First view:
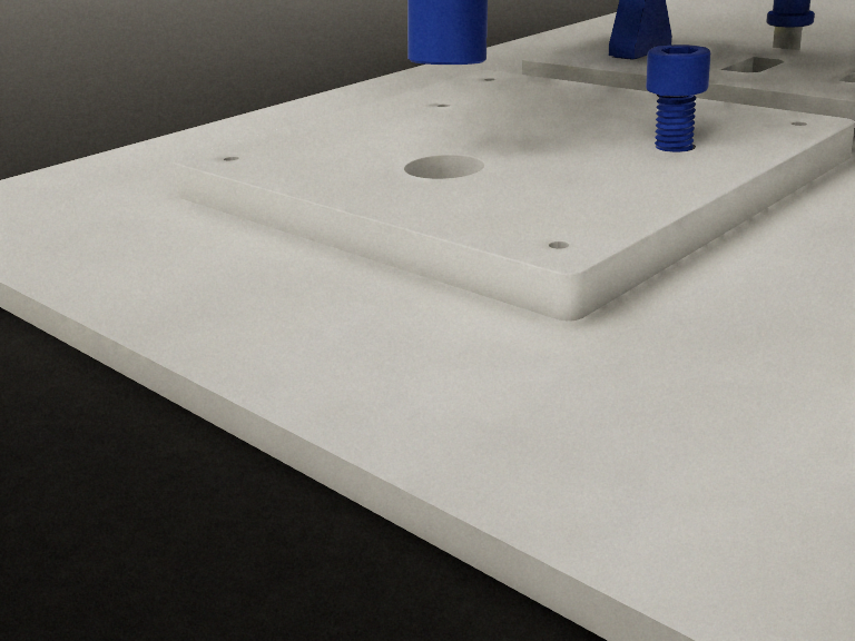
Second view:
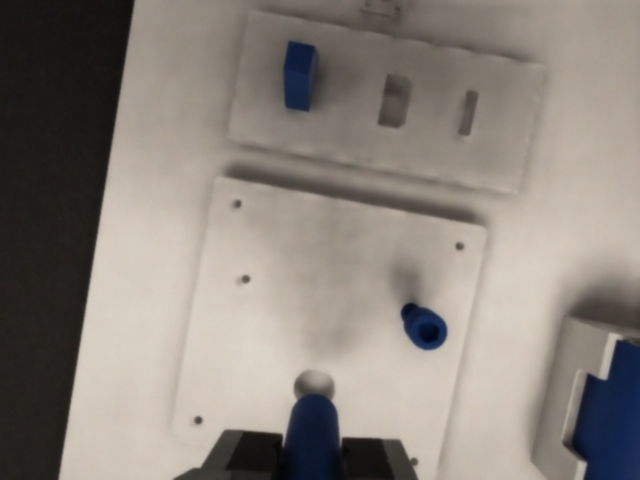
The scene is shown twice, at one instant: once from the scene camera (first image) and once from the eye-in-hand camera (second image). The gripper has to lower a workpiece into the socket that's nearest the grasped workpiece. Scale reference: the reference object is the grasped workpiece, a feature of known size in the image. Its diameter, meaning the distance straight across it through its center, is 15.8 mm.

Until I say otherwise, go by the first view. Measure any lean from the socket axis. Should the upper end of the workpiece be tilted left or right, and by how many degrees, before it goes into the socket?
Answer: Left, 3 degrees

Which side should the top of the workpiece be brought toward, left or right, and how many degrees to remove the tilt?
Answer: Left, 3°

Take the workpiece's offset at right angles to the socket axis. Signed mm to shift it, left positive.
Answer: 1.6 mm

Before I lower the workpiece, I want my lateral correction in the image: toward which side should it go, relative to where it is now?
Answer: The left.

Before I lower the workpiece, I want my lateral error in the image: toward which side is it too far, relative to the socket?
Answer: The right.

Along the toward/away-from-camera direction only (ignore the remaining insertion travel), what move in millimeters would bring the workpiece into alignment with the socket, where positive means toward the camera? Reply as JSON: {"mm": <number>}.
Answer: {"mm": 1.5}

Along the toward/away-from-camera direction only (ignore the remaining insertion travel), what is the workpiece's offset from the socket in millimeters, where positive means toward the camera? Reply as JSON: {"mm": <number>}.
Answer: {"mm": -1.5}

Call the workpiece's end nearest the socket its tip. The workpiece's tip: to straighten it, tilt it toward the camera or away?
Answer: Away, by 6°.

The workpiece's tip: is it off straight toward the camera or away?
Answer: Toward, by 6°.
